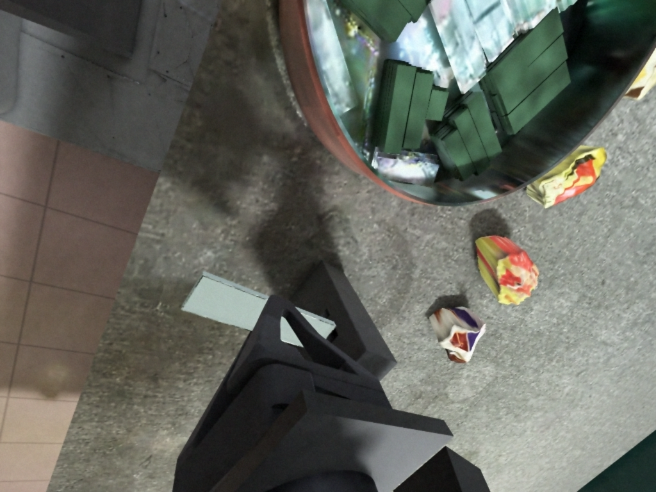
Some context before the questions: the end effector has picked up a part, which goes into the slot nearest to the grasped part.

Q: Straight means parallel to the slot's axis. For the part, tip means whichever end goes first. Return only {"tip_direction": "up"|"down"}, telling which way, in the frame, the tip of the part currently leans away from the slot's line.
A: {"tip_direction": "up"}
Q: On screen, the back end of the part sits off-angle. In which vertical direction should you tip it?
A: Up
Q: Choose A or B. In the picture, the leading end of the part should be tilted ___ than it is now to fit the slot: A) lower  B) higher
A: A
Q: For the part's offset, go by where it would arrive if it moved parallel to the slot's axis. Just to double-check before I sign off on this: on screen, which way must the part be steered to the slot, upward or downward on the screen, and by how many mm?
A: Downward, 5.6 mm
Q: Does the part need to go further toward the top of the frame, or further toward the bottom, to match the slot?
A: Further toward the bottom
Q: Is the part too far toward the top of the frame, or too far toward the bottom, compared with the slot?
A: Too far toward the top
